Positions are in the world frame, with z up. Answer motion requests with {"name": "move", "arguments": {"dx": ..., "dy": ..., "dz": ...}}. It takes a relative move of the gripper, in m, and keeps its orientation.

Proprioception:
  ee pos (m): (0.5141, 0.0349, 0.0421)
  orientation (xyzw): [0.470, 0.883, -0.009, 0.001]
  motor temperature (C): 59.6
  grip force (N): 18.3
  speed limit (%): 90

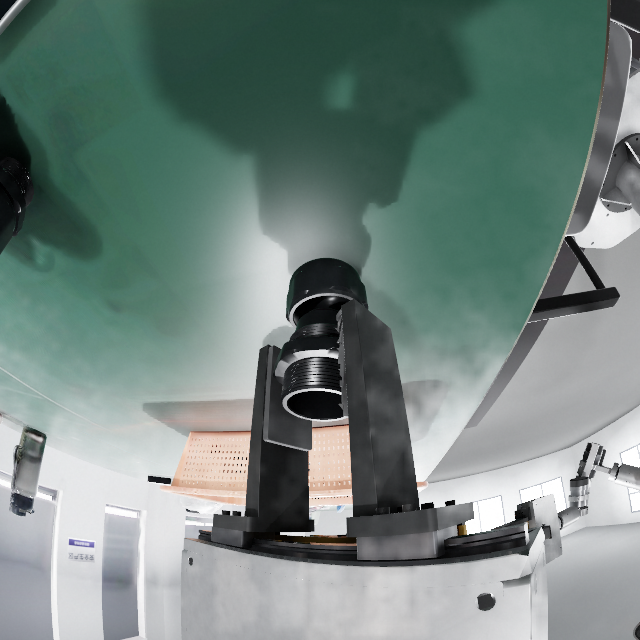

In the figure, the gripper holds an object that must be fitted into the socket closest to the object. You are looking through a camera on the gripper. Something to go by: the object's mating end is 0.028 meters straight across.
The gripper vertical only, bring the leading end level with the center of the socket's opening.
{"name": "move", "arguments": {"dx": 0.0000, "dy": 0.0000, "dz": -0.0025}}
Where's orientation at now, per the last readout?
[0.470, 0.883, -0.009, 0.001]
